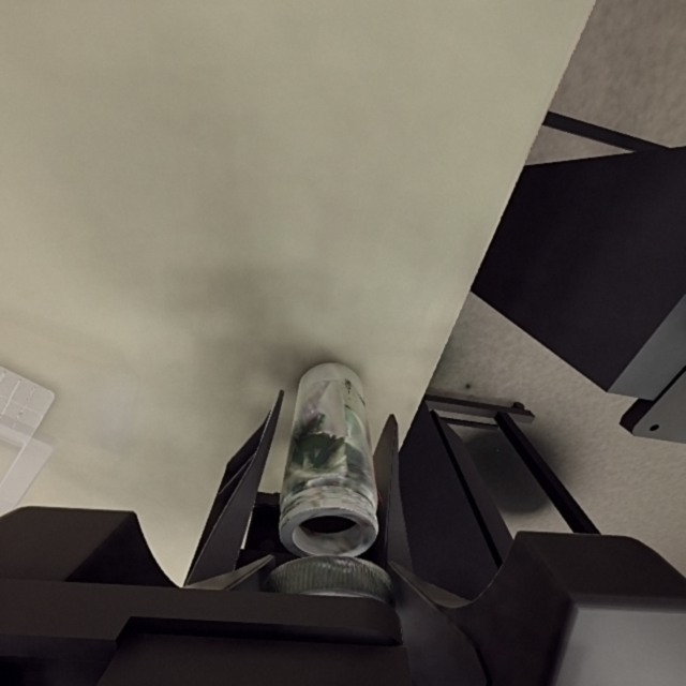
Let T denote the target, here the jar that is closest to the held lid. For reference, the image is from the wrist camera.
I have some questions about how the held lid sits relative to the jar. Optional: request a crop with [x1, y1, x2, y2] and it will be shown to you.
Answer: [260, 470, 440, 650]
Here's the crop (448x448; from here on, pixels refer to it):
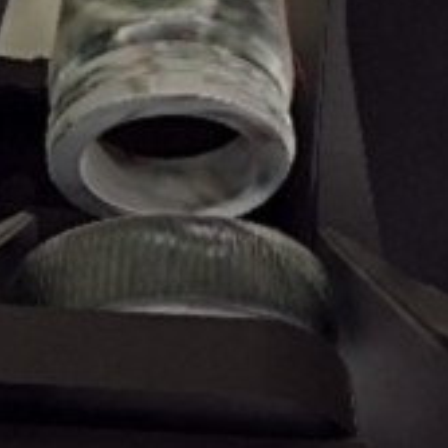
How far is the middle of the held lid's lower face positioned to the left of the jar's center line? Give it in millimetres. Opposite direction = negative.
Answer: -0.3
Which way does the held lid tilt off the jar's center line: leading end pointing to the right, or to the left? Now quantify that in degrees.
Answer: 1° right
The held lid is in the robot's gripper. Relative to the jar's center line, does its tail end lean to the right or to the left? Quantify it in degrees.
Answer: 1° left
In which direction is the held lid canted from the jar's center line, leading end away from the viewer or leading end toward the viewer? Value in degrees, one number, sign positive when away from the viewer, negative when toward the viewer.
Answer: -1
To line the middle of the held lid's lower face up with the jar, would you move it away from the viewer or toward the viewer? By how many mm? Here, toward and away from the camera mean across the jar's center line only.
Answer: 3.0 mm toward
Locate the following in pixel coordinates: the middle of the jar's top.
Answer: (170, 168)
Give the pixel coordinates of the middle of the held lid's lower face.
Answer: (170, 292)
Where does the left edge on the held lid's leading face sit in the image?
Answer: (8, 293)
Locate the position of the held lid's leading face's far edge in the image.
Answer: (169, 357)
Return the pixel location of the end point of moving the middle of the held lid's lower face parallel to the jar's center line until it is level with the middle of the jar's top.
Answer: (171, 177)
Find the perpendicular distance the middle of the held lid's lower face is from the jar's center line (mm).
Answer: 3.0
